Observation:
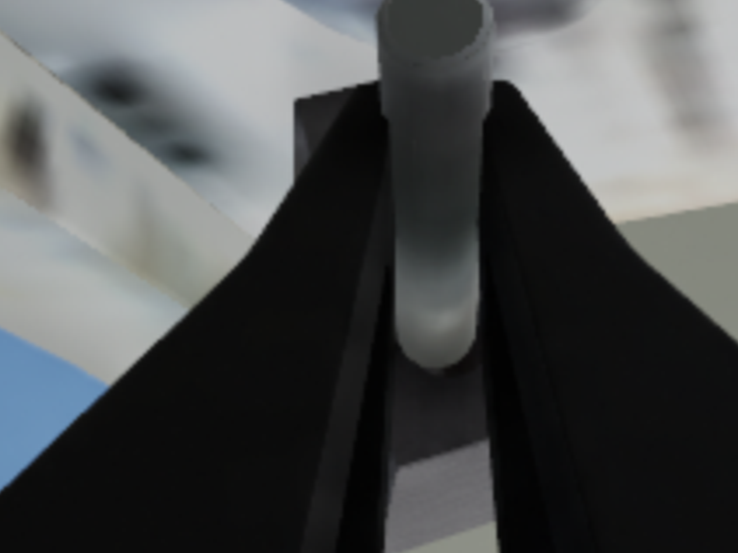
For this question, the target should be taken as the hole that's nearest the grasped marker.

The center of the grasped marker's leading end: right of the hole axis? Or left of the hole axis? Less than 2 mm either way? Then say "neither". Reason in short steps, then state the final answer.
Leading end at (435, 331), hole at (448, 332)
Gap along the axis ≈ 0.6 mm
Pushed straight in, it lands at (435, 332)
Its miss has a component of 12.8 px left
Scale that way ≈ 8.65 px/mm
Offset = 12.8 / 8.65 = 1.5 mm
Answer: neither
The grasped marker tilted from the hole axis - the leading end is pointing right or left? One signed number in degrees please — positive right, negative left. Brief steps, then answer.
Leading end at (435, 331)
50 mm back along its center line: (435, 116)
If it were straight, that would be at (487, 113)
The difference has a component of 49.5 px left
At about 11.79 px/mm, that's 49.5 / 11.79 = 4.2 mm
Its back end leans asin(4.2 / 50) = 5° that way, so its leading end points right
Answer: 5
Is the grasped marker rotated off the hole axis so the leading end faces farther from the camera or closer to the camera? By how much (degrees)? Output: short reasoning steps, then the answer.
Leading end at (435, 331)
50 mm back along its center line: (435, 116)
If it were straight, that would be at (487, 113)
The difference has a component of 14.7 px closer to the camera
At about 10.34 px/mm, that's 14.7 / 10.34 = 1.4 mm
Its back end leans asin(1.4 / 50) = 2° that way, so its leading end points farther from the camera
Answer: farther, 2°
